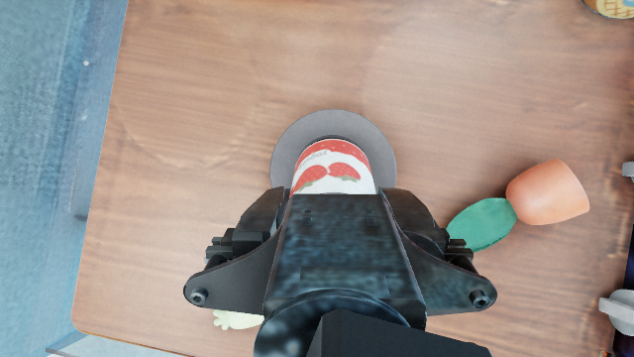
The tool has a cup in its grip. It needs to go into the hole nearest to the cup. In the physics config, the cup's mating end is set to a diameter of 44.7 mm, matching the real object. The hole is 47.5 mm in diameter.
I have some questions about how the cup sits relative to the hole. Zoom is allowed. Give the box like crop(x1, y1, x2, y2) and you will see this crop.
crop(220, 90, 380, 250)
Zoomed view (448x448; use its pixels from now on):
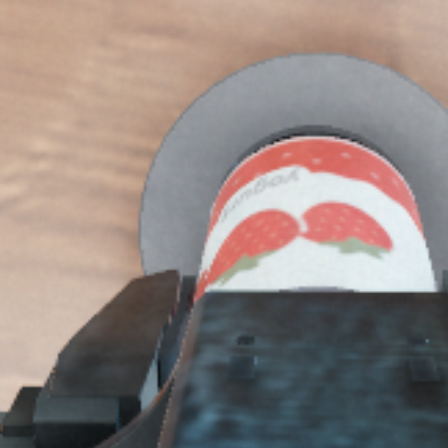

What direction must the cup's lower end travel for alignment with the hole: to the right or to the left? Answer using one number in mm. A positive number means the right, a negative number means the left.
-0.4

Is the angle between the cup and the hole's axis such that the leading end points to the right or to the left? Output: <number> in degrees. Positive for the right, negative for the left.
-1

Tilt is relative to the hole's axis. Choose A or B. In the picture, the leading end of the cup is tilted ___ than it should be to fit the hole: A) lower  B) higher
B

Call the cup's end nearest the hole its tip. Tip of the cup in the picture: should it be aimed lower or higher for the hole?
lower

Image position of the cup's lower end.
(314, 231)

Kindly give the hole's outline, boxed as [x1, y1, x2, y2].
[209, 125, 419, 336]

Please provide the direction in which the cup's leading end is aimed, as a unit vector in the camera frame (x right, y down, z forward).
[0.03, -0.49, 0.87]

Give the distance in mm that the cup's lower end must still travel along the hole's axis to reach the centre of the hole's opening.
Can't tell exactly when looking along the axis: probably 0 to 18 mm. A side view would settle it.

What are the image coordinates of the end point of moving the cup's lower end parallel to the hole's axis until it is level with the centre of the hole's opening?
(315, 231)
